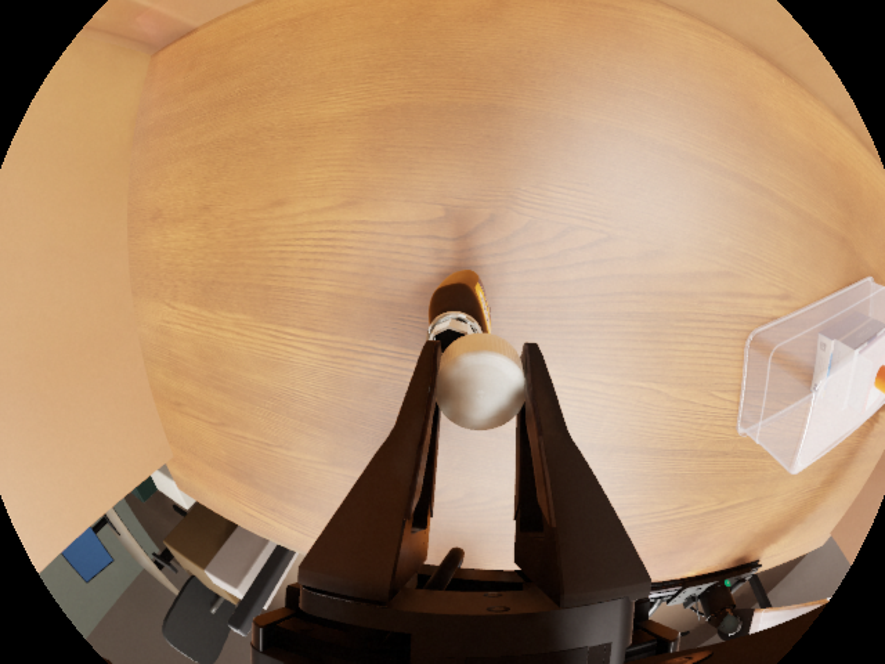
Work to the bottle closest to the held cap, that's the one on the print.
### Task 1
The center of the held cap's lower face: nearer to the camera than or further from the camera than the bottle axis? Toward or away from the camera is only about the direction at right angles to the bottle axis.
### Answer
nearer
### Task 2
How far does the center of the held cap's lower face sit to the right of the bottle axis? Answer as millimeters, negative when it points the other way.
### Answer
13.9
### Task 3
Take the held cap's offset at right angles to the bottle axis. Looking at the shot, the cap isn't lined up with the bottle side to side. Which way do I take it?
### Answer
Left
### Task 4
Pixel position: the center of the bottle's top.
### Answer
[450, 350]
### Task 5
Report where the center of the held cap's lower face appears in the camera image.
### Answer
[480, 372]
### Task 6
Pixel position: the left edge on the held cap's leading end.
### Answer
[439, 363]
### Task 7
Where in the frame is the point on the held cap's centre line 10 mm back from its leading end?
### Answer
[480, 385]
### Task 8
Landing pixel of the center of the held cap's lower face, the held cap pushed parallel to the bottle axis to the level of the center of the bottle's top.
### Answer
[484, 335]
